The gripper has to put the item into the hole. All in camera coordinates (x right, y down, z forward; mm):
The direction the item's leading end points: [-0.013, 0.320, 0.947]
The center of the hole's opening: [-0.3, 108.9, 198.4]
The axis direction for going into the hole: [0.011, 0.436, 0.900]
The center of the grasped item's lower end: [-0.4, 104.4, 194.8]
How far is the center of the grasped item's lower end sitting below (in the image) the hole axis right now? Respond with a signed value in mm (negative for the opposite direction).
-2

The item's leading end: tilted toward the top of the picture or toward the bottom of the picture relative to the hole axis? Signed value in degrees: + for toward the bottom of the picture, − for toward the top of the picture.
-7

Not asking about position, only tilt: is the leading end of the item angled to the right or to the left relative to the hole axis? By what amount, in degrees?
left, 1°

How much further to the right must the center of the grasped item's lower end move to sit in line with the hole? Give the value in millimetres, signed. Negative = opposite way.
0
